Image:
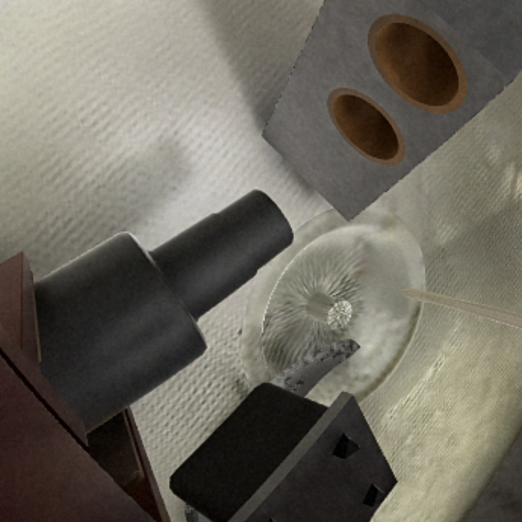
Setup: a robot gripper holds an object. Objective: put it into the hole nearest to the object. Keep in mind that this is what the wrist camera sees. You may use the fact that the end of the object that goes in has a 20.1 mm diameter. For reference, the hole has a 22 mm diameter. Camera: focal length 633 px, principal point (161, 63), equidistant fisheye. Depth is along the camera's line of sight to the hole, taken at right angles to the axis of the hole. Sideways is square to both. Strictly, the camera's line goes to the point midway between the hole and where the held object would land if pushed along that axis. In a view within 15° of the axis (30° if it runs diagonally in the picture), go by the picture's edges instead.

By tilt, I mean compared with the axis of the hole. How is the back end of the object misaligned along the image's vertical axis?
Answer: Tilted up
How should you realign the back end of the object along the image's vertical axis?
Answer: Tilt it down
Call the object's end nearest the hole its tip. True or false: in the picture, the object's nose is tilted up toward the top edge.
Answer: False
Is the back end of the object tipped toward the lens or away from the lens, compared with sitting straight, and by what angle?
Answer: Away from the lens, 4.0°
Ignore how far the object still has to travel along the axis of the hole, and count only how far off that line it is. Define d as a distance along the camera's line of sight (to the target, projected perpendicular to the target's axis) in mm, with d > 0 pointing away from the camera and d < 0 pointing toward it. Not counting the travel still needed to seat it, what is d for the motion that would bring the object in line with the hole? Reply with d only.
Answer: -8
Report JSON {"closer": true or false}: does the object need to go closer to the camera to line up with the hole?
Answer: {"closer": true}
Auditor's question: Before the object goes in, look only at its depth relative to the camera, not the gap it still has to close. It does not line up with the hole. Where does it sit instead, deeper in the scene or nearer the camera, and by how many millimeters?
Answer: Deeper in the scene, 8 mm
